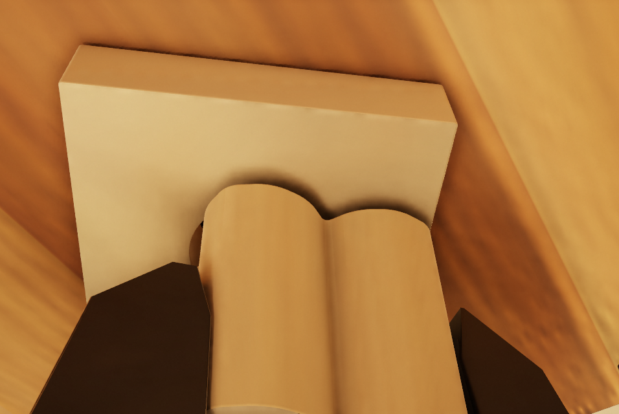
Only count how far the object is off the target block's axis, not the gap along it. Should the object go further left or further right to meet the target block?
left
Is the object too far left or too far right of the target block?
right
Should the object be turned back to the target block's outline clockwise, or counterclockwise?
counterclockwise
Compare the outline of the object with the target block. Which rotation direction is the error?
Clockwise
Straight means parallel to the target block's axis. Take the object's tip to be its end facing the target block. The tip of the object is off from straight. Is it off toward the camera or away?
toward
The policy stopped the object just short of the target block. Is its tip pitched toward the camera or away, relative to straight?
Its tip is pitched toward the camera.
